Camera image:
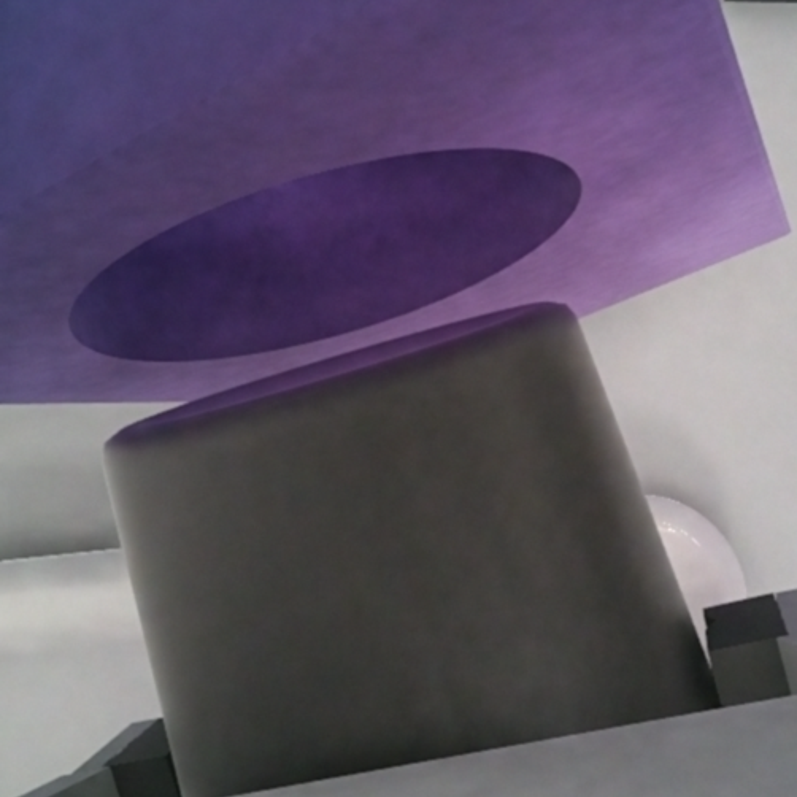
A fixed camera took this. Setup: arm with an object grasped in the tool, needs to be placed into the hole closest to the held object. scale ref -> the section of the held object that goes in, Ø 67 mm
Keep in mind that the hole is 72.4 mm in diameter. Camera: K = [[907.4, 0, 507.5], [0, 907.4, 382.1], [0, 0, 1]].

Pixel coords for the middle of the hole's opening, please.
(342, 273)

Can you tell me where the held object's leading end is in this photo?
(342, 361)

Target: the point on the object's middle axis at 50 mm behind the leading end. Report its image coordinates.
(452, 713)

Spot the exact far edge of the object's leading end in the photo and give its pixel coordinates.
(342, 352)

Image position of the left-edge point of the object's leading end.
(106, 431)

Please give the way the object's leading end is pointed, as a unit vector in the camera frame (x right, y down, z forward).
[-0.28, -0.95, -0.12]

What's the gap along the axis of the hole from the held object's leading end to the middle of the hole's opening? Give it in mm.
14.4 mm

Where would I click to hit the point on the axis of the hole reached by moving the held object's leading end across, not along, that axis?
(372, 367)

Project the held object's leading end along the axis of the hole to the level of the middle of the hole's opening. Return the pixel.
(309, 258)

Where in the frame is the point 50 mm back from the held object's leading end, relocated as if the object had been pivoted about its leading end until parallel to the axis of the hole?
(462, 744)

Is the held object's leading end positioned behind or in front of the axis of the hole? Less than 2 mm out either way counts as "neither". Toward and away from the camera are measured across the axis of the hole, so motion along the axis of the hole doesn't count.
In front

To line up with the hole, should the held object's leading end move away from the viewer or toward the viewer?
Away

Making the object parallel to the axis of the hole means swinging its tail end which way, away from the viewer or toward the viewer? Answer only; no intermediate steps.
Toward

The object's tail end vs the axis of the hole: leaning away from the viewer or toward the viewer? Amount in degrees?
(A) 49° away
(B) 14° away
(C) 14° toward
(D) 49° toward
B

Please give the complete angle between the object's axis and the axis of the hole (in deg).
14°
